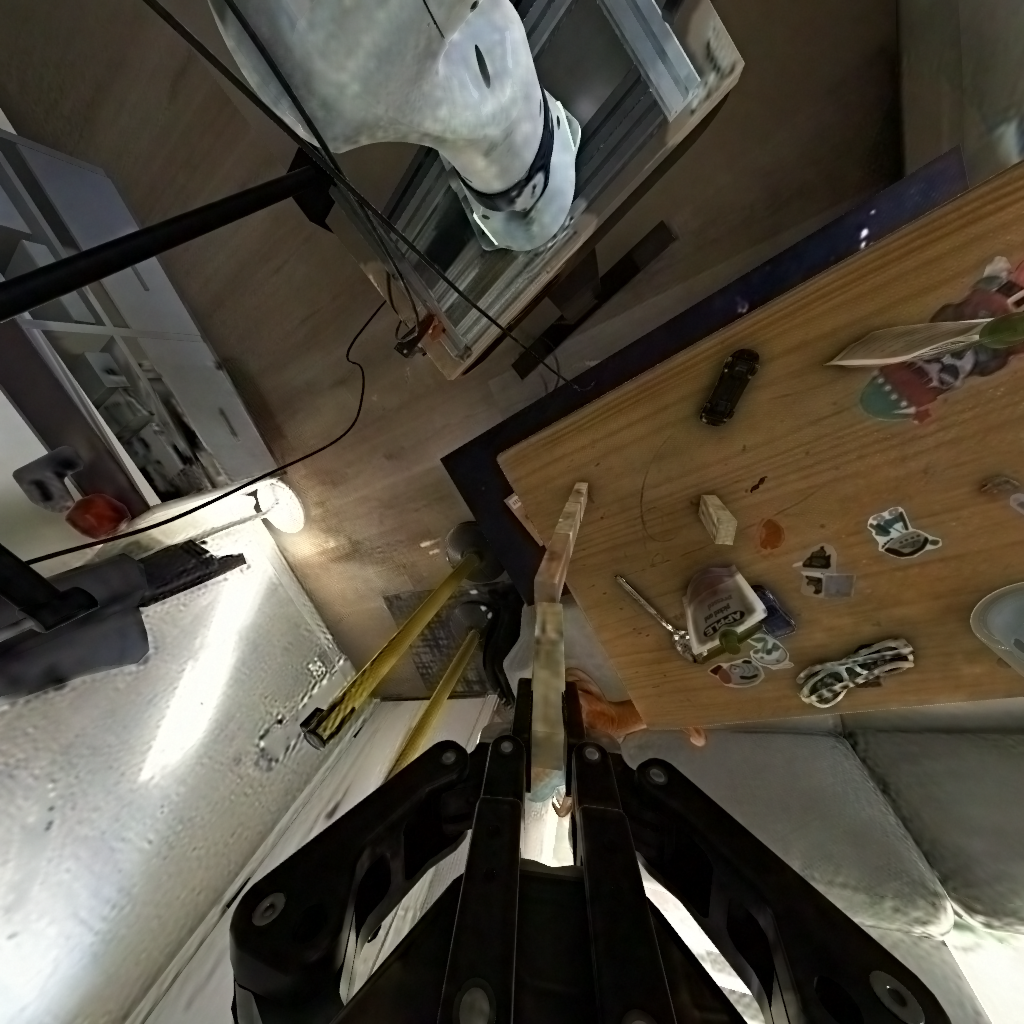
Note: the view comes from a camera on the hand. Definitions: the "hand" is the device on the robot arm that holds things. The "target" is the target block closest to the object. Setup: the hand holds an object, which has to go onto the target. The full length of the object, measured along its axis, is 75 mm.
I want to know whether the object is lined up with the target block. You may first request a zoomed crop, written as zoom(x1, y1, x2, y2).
zoom(400, 580, 640, 820)
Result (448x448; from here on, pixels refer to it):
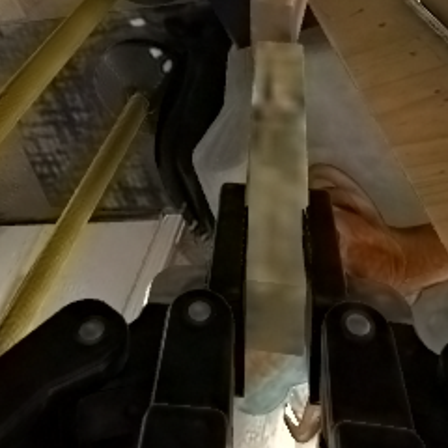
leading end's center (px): (277, 71)
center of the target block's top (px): (270, 32)
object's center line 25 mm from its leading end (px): (276, 132)
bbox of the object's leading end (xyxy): [253, 39, 303, 102]
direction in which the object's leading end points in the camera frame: [0.11, -0.41, 0.91]
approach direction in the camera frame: [0.29, -0.36, 0.89]
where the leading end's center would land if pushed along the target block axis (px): (287, 36)
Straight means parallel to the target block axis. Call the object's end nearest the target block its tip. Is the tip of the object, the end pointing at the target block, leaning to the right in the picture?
No
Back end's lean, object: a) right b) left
a
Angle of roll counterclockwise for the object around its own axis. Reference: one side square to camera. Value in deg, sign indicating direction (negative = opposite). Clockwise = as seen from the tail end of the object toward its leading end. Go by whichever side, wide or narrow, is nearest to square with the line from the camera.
-2
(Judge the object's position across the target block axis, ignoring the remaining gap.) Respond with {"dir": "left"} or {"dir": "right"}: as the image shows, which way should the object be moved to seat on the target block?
{"dir": "left"}
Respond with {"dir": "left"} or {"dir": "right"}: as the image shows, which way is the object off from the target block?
{"dir": "right"}
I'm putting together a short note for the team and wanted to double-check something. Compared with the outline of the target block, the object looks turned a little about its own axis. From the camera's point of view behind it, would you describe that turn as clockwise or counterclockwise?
Clockwise
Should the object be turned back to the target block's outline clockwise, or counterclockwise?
counterclockwise
